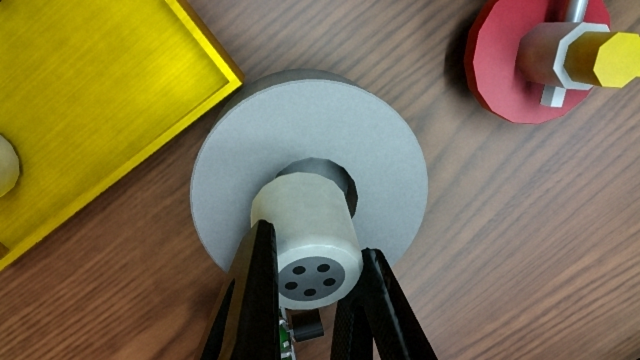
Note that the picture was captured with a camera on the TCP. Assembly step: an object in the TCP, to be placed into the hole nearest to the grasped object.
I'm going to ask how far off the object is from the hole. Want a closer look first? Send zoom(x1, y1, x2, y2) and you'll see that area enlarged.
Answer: zoom(180, 100, 420, 340)
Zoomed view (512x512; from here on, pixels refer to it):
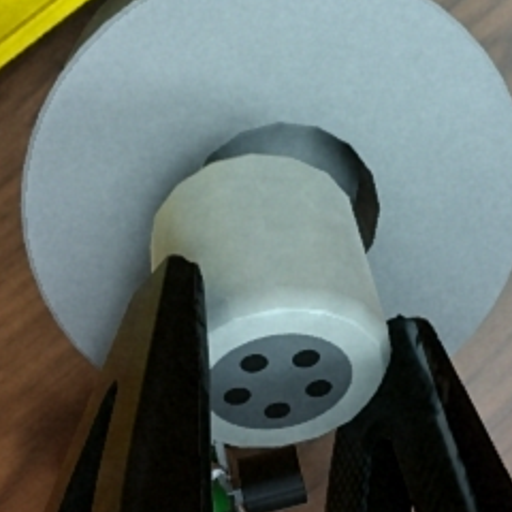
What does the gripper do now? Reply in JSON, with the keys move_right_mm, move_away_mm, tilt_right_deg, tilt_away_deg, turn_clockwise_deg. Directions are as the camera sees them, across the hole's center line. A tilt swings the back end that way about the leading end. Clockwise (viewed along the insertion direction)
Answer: {"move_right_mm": 5.1, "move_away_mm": 4.6, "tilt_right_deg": 1, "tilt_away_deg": -19, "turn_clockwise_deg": 0}
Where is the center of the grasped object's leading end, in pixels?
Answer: (251, 224)
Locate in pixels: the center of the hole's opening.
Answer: (283, 216)
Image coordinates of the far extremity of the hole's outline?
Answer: (302, 301)
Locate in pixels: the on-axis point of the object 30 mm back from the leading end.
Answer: (278, 383)
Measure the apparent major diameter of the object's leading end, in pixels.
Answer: 192 px
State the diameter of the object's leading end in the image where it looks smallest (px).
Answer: 140 px
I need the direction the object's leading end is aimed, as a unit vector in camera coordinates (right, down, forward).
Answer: [-0.15, -0.63, 0.77]
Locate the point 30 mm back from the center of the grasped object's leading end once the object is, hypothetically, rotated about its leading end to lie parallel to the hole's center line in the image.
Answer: (269, 322)
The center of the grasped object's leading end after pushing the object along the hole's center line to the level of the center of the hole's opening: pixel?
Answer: (247, 197)
